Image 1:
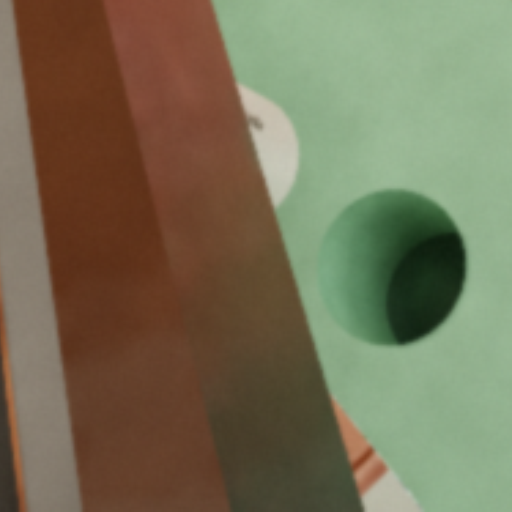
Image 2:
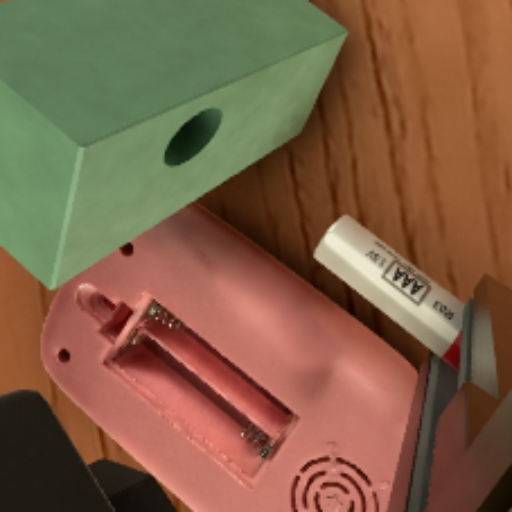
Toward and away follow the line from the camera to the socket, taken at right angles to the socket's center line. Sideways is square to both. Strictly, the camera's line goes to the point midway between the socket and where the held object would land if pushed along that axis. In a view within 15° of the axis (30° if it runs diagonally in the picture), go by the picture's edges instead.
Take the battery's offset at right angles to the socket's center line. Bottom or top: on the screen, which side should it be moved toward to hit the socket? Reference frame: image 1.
bottom
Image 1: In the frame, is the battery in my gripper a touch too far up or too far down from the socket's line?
up
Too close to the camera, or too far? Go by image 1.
Too far.
